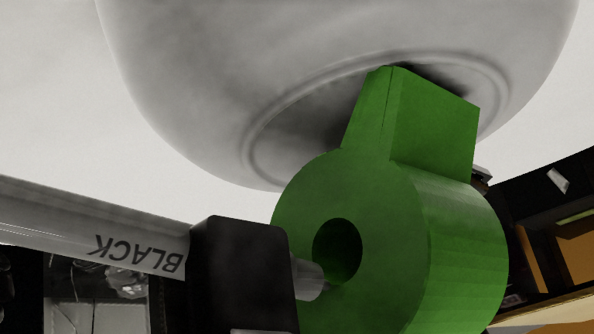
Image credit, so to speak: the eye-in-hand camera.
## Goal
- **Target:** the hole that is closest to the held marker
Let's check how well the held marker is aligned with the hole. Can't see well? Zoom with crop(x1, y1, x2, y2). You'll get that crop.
crop(230, 144, 420, 334)
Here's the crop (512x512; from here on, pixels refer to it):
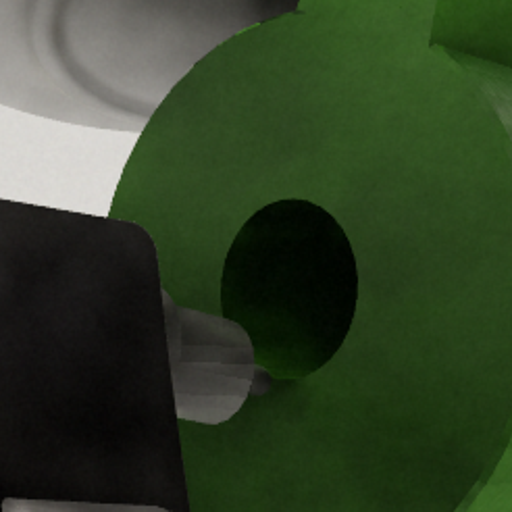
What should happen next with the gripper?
Swing the held marker's back end 7.5 degrees down in the image and 4.4 degrees toward the camera, pivoting on its leading end. Shift the held marker 9.0 mm up in the image. Then guide it straight in.
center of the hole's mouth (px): [286, 288]
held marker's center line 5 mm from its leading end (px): [229, 374]
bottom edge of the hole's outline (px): [280, 379]
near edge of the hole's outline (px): [357, 291]
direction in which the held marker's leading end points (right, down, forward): [0.73, 0.30, 0.61]
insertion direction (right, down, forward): [0.70, 0.17, 0.70]
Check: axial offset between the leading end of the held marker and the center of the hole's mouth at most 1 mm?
yes
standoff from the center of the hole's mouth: 0.8 mm
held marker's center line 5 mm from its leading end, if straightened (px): [231, 381]
